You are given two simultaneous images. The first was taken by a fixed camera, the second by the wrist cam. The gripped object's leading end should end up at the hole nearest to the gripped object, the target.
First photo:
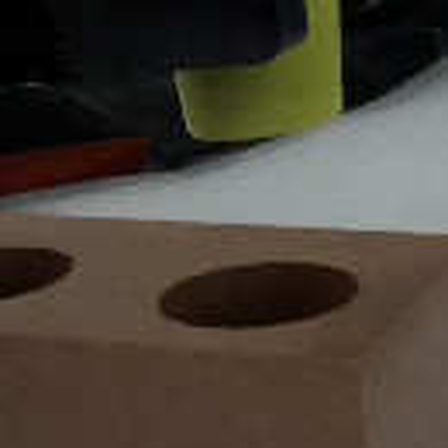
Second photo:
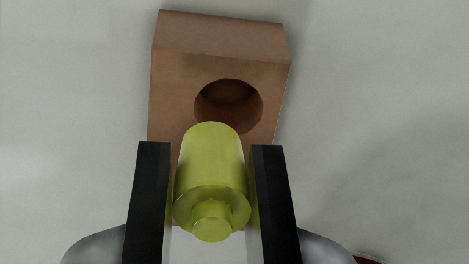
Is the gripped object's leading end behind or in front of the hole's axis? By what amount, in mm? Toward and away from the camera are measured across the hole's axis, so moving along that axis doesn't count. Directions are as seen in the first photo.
Behind, 4.5 mm
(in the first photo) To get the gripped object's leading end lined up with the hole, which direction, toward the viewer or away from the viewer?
Toward
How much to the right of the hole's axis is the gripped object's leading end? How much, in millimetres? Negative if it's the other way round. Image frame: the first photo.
1.9
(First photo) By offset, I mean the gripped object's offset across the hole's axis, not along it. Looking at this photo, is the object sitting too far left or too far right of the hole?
It's sitting too far right.
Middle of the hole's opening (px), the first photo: [259, 293]
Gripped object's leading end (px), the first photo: [265, 123]
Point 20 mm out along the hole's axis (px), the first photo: [244, 98]
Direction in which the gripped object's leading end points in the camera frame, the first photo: [0.10, 0.97, 0.21]
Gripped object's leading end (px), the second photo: [211, 143]
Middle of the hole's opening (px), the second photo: [228, 108]
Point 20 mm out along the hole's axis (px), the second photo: [230, 152]
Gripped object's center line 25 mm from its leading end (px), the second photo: [211, 216]
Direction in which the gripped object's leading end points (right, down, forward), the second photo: [-0.04, -0.64, 0.77]
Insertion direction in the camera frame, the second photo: [-0.04, -0.60, 0.80]
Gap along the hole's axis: 16.4 mm
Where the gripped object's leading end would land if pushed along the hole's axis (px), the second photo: [211, 108]
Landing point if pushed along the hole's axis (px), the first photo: [277, 277]
